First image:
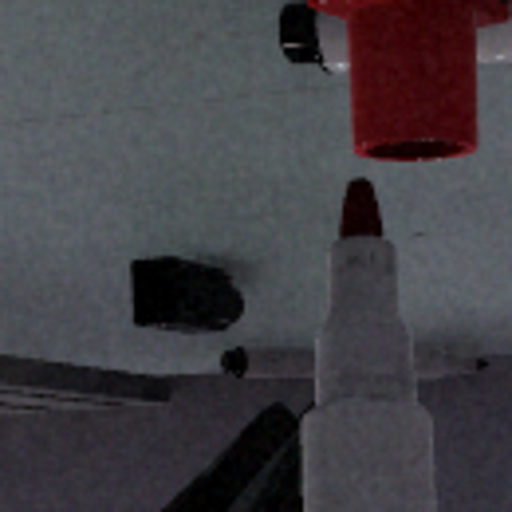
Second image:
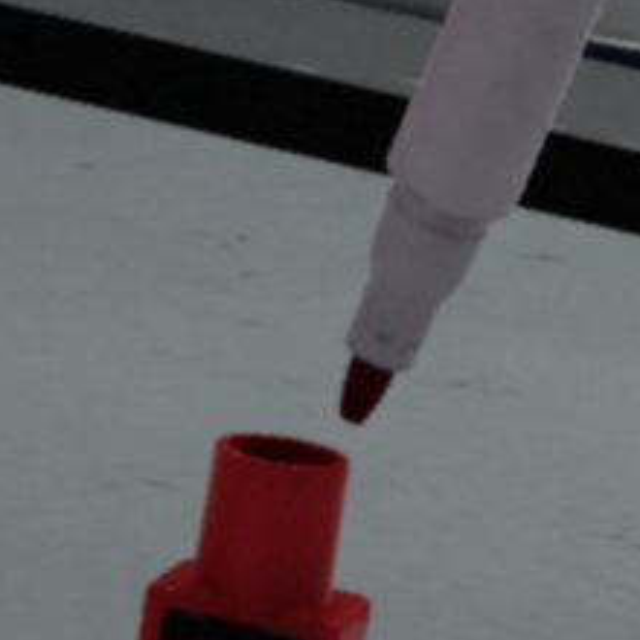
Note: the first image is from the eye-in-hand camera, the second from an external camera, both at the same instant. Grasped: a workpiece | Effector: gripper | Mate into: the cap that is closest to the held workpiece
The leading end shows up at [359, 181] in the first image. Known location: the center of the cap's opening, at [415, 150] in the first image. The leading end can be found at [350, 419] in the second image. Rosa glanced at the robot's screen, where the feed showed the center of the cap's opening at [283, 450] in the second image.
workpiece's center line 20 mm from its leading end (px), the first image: [367, 444]
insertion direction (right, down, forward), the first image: [-0.04, -1.00, -0.02]
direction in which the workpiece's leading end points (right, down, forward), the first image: [-0.05, -0.96, 0.27]
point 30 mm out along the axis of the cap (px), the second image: [353, 13]
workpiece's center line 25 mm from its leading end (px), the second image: [487, 97]
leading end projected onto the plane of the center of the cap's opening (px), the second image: [344, 454]
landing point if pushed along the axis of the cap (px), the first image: [358, 147]
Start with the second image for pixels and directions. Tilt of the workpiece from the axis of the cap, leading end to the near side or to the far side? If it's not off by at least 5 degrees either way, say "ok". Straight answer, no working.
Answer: far side
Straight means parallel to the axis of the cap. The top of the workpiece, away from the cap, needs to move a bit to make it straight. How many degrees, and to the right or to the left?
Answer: 13° to the left
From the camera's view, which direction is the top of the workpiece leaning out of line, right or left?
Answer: Right
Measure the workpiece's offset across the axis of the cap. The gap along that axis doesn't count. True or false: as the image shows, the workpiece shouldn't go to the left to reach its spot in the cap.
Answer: False
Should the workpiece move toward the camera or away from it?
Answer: toward
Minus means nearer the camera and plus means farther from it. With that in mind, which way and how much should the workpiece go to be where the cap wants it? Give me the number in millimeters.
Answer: -1.8 mm
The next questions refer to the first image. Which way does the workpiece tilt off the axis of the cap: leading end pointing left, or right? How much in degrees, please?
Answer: 0 degrees
